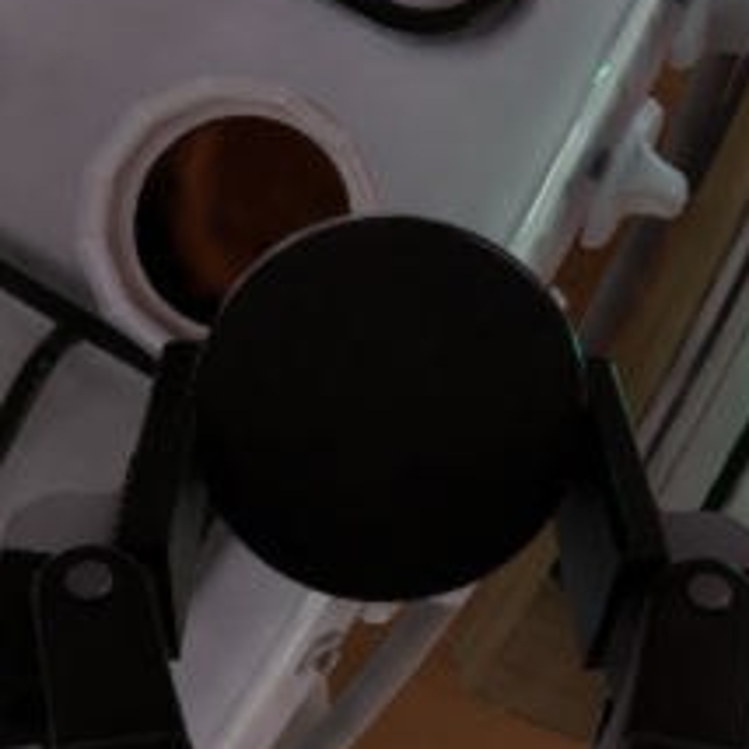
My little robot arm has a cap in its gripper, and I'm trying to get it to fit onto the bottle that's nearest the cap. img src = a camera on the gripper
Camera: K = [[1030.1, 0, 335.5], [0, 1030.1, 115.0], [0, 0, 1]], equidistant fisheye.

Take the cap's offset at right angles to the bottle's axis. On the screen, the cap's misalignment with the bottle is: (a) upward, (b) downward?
(b) downward

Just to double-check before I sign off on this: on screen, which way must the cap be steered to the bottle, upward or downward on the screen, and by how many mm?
Upward, 22.7 mm

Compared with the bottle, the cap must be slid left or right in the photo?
Left

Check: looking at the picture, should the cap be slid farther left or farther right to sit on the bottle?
Farther left
